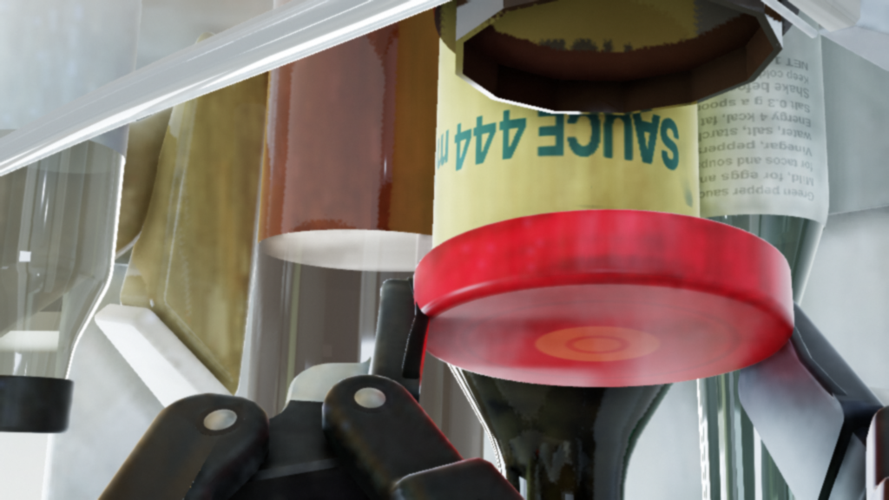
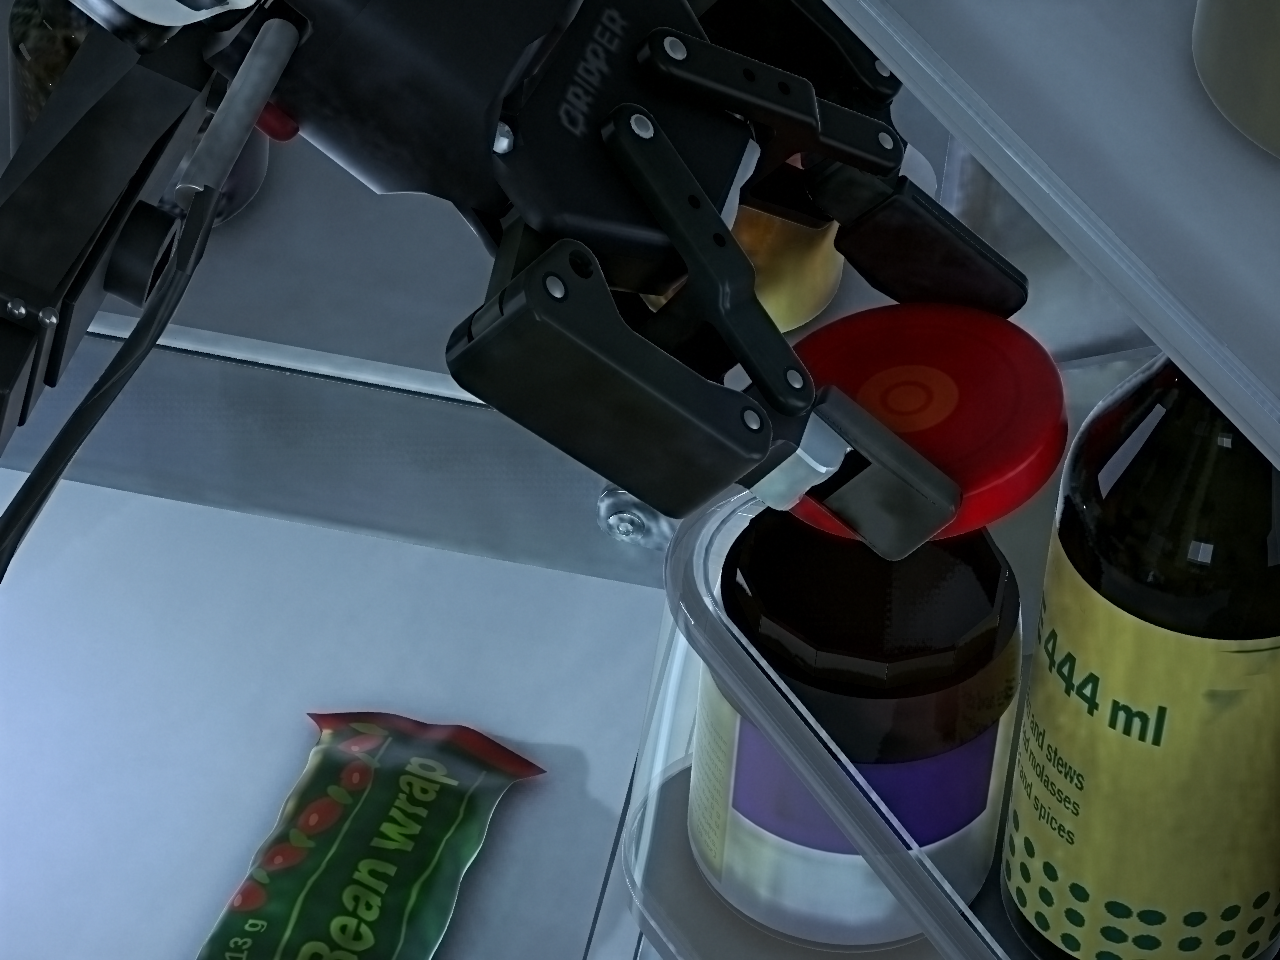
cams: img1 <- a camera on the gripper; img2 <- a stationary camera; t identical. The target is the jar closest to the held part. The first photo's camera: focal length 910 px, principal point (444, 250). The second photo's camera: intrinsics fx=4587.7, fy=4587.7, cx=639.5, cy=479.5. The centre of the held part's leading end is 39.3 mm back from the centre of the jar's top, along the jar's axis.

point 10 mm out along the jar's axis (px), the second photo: (878, 531)
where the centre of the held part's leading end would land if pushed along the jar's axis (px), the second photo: (890, 577)
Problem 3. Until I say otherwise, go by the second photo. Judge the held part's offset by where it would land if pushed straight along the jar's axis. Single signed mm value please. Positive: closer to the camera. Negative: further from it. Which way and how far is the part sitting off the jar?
2.6
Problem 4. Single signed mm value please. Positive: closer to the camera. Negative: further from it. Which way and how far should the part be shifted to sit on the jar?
-2.6
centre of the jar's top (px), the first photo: (611, 63)
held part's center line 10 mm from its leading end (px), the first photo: (597, 339)
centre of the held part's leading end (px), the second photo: (911, 438)
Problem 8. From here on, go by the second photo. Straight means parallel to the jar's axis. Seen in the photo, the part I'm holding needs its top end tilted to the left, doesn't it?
No
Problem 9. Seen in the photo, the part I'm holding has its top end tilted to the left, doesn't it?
Yes
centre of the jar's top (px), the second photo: (873, 565)
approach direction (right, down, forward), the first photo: [0.02, -0.98, 0.18]
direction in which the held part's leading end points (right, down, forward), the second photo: [0.13, 0.74, 0.66]
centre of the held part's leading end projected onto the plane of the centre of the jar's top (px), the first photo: (594, 71)
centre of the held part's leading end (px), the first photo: (595, 284)
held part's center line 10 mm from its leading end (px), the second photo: (907, 402)
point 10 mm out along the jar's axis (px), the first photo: (611, 117)
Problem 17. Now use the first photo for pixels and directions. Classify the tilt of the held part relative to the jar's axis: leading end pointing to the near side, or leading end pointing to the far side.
far side
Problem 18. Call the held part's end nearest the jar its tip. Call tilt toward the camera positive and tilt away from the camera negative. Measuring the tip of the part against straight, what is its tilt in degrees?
-12°
